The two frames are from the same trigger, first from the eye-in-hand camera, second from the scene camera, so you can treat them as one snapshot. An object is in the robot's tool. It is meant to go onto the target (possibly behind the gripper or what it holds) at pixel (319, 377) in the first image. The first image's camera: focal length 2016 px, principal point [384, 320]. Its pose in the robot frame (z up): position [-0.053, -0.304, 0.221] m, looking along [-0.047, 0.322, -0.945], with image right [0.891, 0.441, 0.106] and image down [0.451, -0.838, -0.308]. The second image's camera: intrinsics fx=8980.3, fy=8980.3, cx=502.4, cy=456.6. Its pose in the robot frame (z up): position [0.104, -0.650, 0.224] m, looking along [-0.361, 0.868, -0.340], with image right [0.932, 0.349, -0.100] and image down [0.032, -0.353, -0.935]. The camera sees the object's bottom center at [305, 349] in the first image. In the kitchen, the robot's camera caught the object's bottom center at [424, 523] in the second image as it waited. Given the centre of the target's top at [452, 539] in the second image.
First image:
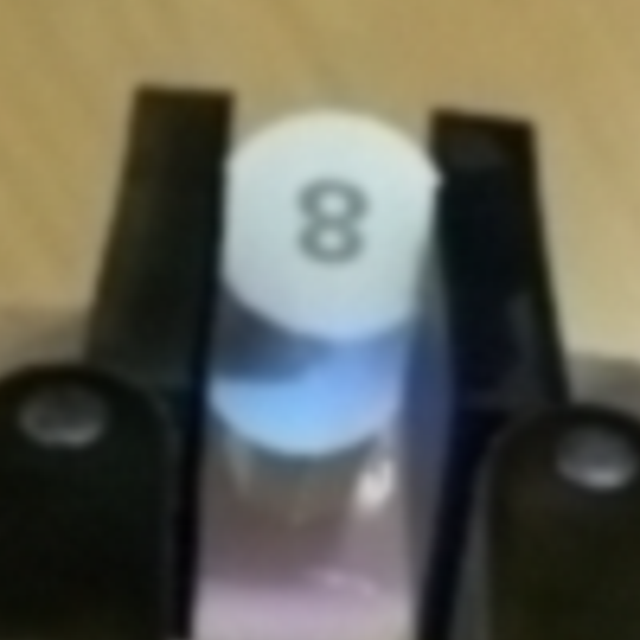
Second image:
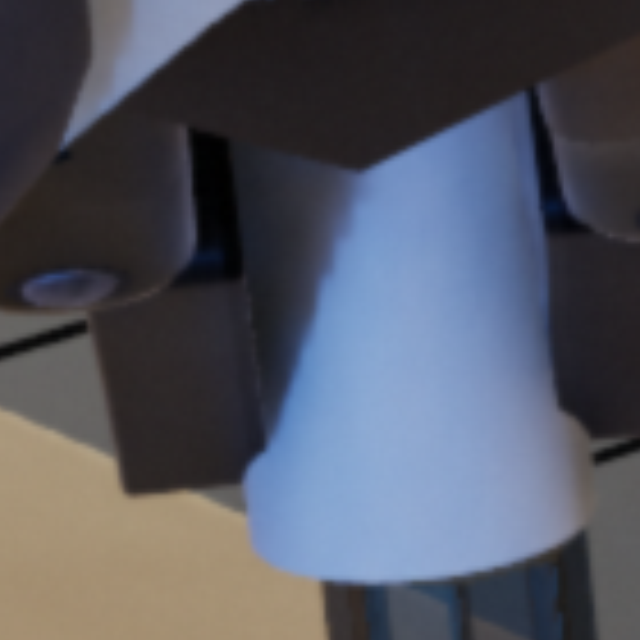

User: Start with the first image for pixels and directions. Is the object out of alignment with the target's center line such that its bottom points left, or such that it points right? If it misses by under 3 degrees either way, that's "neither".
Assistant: neither
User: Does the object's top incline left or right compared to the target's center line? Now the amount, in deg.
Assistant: 1 degree left
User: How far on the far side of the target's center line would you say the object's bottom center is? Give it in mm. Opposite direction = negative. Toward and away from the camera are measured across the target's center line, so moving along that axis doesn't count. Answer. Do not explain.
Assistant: 1.9
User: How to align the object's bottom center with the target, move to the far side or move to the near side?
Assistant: Near side
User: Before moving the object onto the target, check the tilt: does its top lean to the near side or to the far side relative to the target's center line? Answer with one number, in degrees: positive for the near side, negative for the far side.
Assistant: -1
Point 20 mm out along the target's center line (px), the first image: [341, 298]
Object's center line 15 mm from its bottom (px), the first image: [318, 285]
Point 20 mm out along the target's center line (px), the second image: [411, 165]
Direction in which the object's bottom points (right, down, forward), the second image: [0.11, 0.94, 0.32]
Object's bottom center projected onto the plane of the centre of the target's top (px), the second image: [424, 527]
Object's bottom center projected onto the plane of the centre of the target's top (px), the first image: [305, 350]
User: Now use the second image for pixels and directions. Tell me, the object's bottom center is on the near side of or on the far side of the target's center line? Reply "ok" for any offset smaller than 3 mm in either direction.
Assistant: ok
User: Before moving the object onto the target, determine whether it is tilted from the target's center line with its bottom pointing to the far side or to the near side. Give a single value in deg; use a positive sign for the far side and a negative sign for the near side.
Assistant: -1
